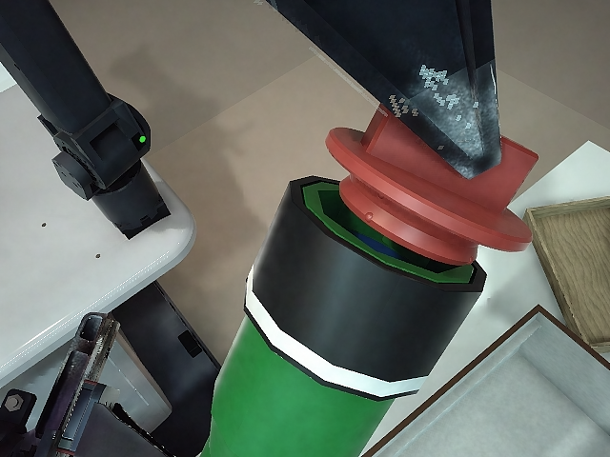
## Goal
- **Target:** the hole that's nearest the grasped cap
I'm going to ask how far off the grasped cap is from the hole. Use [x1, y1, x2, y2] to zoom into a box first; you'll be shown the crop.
[280, 90, 570, 380]
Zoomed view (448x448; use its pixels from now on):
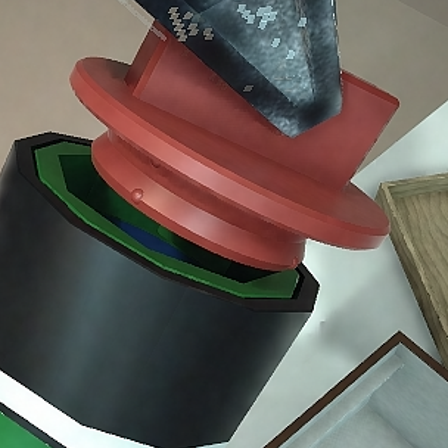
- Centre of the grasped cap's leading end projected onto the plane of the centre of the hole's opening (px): [179, 228]
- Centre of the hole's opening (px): [167, 211]
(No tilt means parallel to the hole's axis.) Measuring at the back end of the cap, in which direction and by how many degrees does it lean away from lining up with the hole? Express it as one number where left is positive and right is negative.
-2°
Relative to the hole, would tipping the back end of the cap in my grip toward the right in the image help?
No
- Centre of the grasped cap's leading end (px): [192, 204]
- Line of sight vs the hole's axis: 73°
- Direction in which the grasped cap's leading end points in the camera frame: [-0.42, 0.84, 0.35]
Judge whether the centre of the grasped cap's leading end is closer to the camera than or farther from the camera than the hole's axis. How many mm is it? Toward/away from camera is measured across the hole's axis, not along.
Closer, 5.5 mm
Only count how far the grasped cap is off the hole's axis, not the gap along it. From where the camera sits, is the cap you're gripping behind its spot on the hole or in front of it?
In front
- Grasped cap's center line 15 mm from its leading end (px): [236, 129]
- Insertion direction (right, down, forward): [-0.39, 0.85, 0.36]
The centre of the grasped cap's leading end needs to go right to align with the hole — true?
No
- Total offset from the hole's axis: 6.4 mm
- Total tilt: 2°
